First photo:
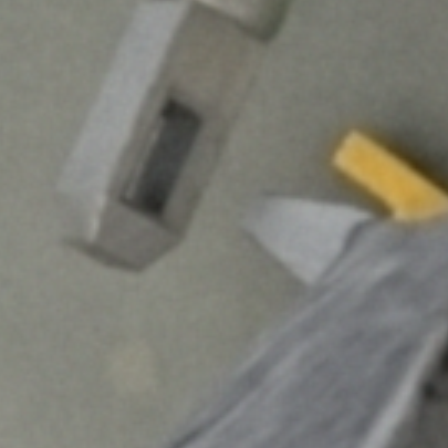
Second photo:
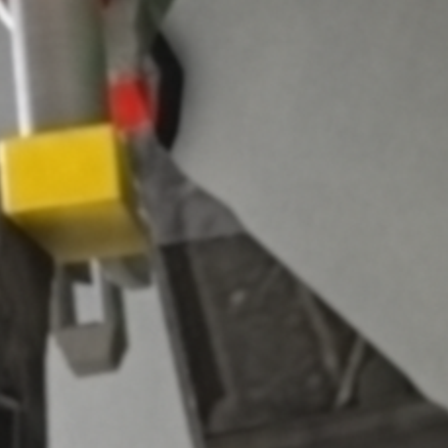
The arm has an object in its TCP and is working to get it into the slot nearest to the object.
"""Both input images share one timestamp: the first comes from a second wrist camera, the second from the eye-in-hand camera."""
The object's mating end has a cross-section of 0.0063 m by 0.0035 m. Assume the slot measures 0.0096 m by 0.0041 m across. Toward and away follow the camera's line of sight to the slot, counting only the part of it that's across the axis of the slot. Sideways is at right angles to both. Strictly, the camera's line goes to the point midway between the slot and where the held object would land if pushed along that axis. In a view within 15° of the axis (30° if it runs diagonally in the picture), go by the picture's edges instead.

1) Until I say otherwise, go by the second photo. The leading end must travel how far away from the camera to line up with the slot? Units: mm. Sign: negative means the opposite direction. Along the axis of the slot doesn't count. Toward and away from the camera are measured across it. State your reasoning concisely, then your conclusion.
The second photo: leading end at x=139, y=275, slot at x=78, y=288
The first photo: leading end at x=261, y=218, slot at x=170, y=157
Let g be the gap along the axis, d the offset away from the second photo's camera, and s the offset to the right in the second photo
s ≈ 7.8 mm
In the second photo it looks -2.5 mm out along the axis: 0.46 g + 0.89 d - 0.03 s = -2.5
In the first photo it looks 5.0 mm across the axis (down is positive): -0.99 d + 0.1 s = 5.0
Solving: g = 3.3 mm, d = -4.3 mm
Answer: 4.3
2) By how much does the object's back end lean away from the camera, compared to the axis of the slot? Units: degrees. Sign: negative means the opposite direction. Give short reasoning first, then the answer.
If it were straight, the object would be seen about 27° from end-on
It's seen about 16° from end-on
Its back end leans 27 - 16 = 11° nearer to the camera, so its leading end points further from the camera
Answer: -11
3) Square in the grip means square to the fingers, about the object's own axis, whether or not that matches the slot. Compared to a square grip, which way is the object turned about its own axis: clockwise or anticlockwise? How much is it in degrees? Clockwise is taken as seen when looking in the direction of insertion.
Clockwise, 3°
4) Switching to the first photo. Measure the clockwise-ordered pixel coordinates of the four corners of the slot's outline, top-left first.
x=173, y=91, x=214, y=116, x=167, y=222, x=126, y=198
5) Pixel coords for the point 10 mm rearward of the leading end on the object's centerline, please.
x=319, y=244
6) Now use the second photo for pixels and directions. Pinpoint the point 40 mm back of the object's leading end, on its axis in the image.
x=75, y=189
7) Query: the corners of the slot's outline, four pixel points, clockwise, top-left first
x=57, y=256, x=91, y=250, x=98, y=319, x=64, y=326
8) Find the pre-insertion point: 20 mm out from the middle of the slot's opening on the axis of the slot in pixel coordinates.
x=39, y=221
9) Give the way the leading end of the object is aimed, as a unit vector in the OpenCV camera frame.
[0.07, 0.18, 0.98]
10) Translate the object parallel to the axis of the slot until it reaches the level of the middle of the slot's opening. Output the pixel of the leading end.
x=144, y=285
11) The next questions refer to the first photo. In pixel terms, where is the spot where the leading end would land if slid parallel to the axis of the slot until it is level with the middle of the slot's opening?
x=241, y=216
